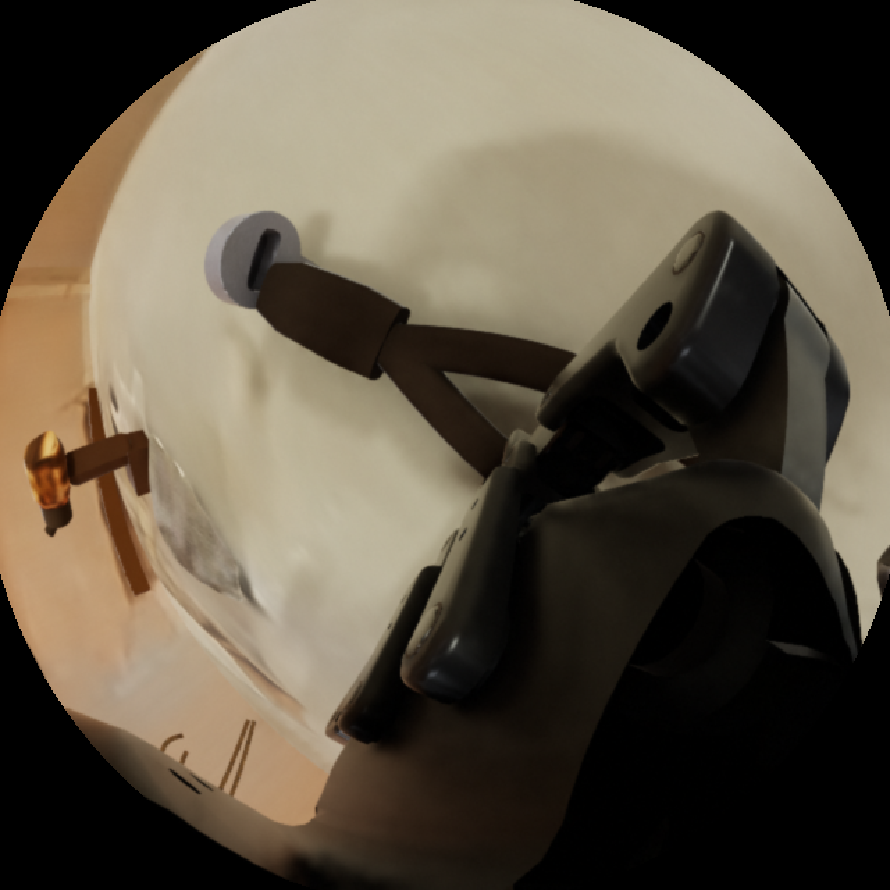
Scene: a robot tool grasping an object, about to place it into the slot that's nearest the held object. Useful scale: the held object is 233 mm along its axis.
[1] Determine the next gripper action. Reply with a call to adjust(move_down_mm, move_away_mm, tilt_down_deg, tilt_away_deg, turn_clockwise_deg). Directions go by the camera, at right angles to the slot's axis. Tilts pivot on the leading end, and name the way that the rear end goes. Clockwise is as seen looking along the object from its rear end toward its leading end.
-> adjust(-14.6, -5.6, -7, -4, 0)
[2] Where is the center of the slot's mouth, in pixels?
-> (263, 260)
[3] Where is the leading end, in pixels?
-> (270, 288)
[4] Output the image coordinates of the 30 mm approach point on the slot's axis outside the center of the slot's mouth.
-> (299, 263)
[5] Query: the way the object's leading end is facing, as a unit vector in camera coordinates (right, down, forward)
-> [-0.87, -0.48, 0.13]
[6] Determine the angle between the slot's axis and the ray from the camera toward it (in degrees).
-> 35°
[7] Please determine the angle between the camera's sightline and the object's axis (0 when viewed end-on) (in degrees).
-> 42°
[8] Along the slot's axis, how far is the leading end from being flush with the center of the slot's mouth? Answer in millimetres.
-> 4.2 mm
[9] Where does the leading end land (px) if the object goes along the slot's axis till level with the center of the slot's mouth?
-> (266, 287)
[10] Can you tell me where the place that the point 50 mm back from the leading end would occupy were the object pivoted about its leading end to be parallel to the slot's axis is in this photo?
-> (335, 301)
